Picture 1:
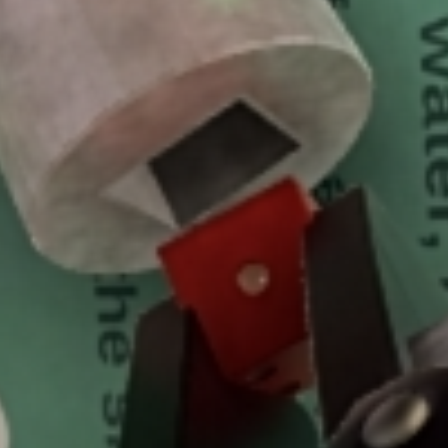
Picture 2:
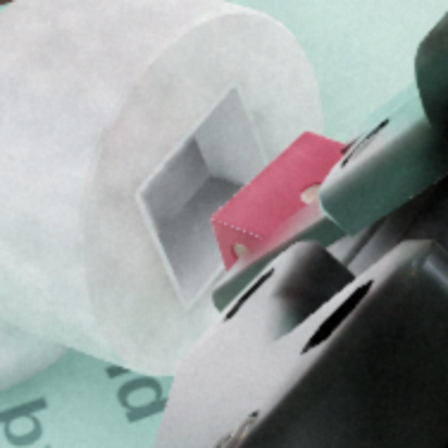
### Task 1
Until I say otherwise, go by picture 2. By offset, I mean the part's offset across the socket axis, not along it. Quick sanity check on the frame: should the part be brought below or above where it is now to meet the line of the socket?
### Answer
Above
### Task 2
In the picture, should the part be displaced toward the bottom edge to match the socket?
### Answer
No
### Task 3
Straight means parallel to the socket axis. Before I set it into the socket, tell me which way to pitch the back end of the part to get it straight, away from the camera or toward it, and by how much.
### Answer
Away from the camera by 2.7°
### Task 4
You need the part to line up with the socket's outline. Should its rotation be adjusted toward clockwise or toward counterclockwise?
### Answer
It should be adjusted toward counterclockwise.
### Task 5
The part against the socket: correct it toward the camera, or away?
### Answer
toward the camera
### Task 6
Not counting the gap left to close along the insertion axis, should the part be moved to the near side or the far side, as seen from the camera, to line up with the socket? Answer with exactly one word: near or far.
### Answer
near
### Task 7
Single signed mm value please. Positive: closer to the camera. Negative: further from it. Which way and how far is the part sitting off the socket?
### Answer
-1.6
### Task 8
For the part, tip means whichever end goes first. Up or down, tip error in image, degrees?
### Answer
Up 2.1°
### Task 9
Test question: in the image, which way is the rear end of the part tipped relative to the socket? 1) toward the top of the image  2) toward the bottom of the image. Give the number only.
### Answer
2
